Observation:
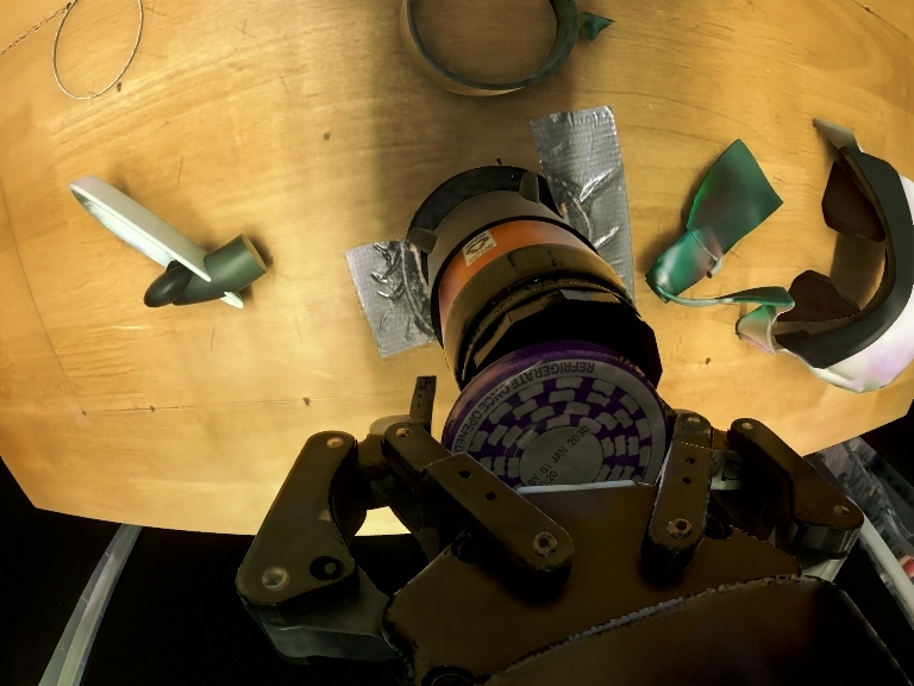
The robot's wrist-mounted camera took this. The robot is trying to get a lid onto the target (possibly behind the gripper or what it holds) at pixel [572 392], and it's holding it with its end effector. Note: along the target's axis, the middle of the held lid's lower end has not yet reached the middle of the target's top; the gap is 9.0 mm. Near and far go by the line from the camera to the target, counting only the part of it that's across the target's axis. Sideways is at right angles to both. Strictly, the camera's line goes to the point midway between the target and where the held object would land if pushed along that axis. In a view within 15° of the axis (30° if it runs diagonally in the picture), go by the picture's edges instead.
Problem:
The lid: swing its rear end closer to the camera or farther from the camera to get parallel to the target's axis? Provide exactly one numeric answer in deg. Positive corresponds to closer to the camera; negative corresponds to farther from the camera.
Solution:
-11

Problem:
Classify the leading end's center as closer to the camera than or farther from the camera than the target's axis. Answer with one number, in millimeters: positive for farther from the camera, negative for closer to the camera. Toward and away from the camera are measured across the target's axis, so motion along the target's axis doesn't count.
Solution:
9.7

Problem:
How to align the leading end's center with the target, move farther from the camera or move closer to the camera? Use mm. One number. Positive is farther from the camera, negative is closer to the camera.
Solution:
-9.7

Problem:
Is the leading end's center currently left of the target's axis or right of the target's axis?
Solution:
Left

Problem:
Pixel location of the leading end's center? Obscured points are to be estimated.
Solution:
(555, 449)

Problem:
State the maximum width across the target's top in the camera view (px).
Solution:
198 px

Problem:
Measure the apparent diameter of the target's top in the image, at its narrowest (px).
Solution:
155 px

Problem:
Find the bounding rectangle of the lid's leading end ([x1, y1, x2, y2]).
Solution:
[440, 339, 659, 534]

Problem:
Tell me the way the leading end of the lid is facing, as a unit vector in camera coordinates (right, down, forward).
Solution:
[-0.02, -0.29, 0.96]

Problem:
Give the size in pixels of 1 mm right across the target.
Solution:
3.4

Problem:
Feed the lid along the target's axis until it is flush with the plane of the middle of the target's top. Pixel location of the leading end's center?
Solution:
(548, 430)
